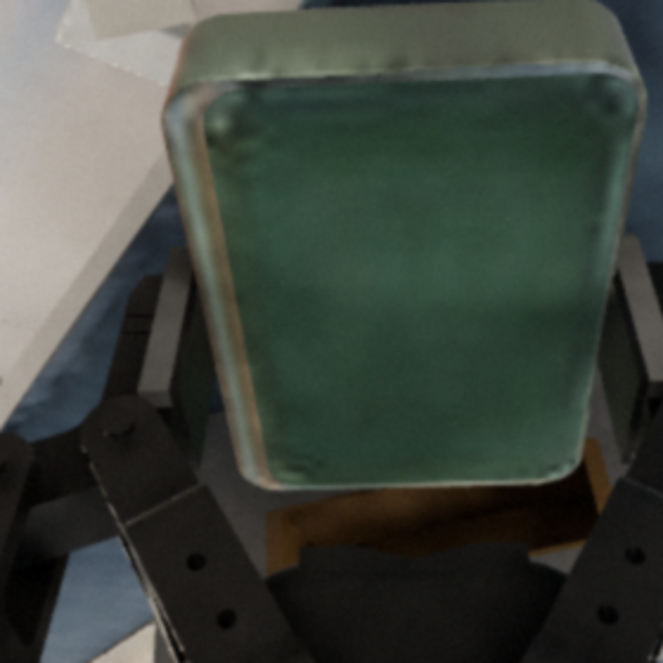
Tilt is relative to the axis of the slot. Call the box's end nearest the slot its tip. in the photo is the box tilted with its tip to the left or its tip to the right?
left
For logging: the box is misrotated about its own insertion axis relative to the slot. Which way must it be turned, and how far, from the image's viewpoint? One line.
counterclockwise 3.8 degrees
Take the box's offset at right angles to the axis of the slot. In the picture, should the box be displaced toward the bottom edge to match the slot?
Yes
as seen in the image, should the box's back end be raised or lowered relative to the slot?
it should be lowered.
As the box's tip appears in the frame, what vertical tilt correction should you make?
Tip tilted up
